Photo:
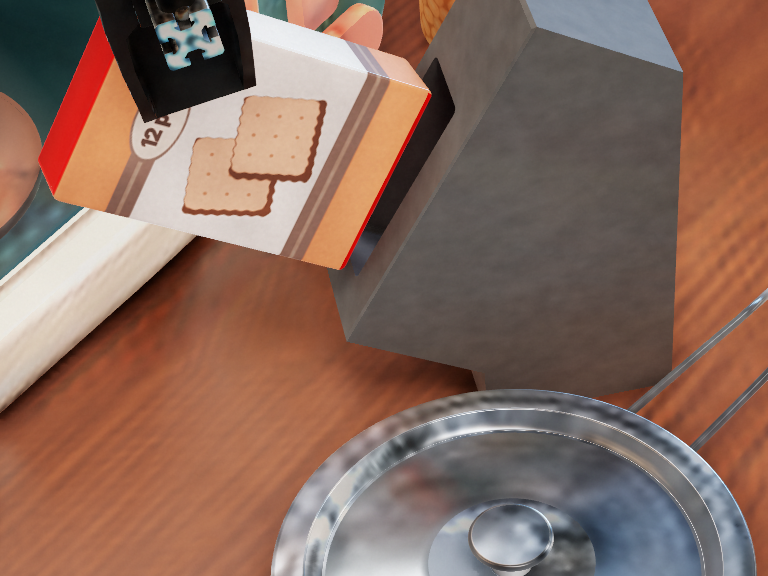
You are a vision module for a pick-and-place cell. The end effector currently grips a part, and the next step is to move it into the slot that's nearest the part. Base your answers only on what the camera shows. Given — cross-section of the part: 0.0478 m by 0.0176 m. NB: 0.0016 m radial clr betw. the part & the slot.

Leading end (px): (376, 166)
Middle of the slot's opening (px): (395, 168)
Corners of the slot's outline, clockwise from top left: (436, 54), (456, 110), (356, 278), (339, 221)
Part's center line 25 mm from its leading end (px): (281, 139)
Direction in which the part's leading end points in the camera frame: [0.84, 0.21, 0.50]
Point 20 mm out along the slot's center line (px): (317, 147)
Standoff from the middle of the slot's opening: 4.8 mm
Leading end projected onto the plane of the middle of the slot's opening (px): (395, 171)
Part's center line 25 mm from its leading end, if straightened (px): (277, 139)
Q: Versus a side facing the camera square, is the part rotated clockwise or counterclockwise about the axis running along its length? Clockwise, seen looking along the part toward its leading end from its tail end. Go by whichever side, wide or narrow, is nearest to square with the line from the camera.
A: Clockwise
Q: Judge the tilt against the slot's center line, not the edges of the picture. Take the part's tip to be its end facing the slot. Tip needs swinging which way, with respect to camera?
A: Toward the camera.
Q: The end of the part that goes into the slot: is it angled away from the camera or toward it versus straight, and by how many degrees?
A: Away from the camera, 5°
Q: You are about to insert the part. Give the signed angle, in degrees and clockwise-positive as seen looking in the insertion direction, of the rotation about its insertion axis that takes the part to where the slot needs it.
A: +11°
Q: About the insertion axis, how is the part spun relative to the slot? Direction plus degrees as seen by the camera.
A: CCW 11°
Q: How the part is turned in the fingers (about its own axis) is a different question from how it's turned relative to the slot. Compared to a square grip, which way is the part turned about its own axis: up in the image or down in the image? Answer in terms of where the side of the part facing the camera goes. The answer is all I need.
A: Up
